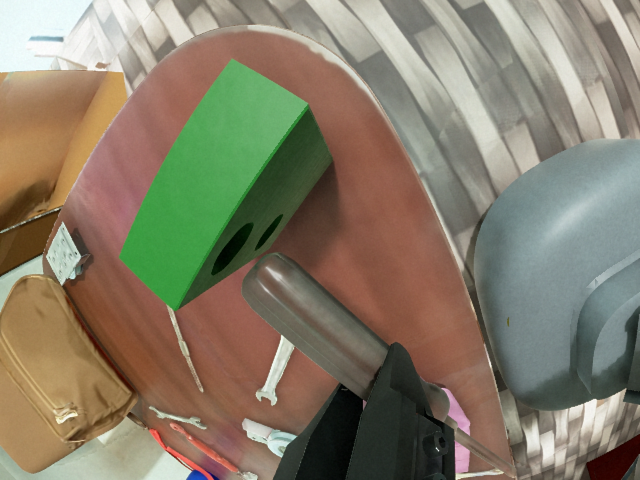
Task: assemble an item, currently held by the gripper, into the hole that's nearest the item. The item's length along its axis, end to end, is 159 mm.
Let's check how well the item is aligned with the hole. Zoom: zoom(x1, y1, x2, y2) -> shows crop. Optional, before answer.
zoom(180, 150, 450, 420)
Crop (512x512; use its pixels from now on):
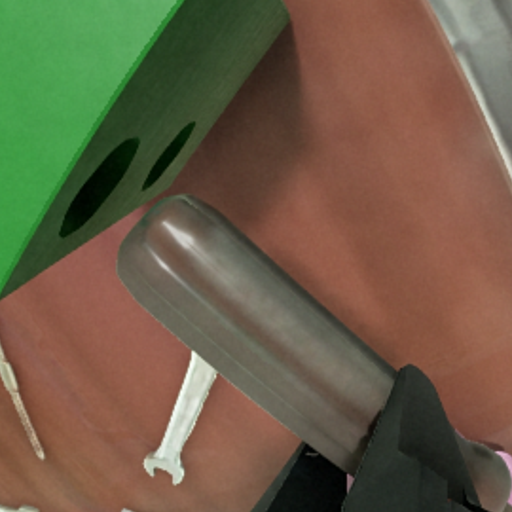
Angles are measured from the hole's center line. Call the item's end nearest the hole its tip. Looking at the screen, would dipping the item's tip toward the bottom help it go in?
Yes
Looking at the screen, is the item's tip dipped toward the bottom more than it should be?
No
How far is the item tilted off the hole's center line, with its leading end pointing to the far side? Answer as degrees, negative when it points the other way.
1
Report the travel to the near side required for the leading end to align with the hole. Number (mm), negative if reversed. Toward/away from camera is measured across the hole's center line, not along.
-0.5
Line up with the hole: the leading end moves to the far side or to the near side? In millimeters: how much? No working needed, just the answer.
0.5 mm to the far side
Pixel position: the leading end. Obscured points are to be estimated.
(141, 222)
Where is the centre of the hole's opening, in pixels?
(100, 187)
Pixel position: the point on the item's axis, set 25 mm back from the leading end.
(252, 322)
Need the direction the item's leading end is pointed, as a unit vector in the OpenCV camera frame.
[-0.74, -0.67, 0.03]
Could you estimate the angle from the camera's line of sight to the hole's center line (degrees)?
78
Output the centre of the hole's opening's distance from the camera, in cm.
9.5 cm
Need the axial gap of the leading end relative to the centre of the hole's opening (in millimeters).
9.4
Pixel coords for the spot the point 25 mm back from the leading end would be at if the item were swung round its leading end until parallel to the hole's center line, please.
(261, 311)
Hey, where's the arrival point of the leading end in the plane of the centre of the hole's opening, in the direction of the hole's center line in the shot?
(98, 188)
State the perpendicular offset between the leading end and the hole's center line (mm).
0.6
